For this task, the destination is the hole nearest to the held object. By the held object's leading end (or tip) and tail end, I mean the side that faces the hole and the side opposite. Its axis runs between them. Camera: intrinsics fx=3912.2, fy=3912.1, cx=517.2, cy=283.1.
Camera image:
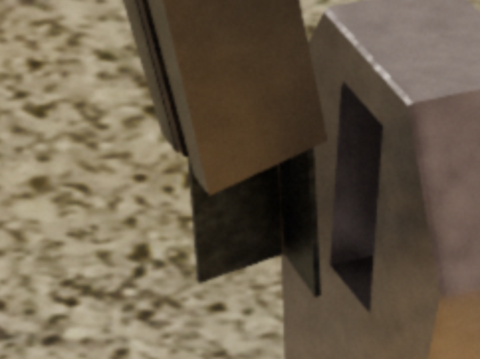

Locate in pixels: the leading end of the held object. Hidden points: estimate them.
[300, 194]

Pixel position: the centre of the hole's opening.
[355, 197]

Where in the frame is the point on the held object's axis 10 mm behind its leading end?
[222, 220]

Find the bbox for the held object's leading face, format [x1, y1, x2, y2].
[278, 90, 320, 295]

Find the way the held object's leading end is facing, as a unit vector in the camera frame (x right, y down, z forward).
[0.89, -0.32, 0.34]

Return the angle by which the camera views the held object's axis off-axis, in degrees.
73

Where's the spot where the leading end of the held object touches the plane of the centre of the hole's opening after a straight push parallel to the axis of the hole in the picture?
[357, 182]

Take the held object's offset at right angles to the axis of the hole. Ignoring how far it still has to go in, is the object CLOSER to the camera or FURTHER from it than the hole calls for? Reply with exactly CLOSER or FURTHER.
CLOSER

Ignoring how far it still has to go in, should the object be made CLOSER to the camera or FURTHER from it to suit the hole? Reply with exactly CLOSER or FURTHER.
FURTHER

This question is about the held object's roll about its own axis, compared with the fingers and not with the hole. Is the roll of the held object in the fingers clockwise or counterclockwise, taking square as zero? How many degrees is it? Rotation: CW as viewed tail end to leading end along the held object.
2° clockwise

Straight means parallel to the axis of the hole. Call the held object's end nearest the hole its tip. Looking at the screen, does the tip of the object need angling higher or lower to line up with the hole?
Lower

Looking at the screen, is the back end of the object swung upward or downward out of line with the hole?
downward

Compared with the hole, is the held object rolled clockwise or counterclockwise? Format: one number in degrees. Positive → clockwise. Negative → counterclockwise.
6

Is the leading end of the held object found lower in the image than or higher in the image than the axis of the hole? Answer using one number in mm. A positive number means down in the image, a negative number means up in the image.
-1.7

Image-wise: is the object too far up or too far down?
Too far up

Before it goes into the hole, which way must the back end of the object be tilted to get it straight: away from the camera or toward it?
The back end must be tilted 5° toward the camera.

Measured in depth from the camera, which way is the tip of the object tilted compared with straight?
Toward the camera
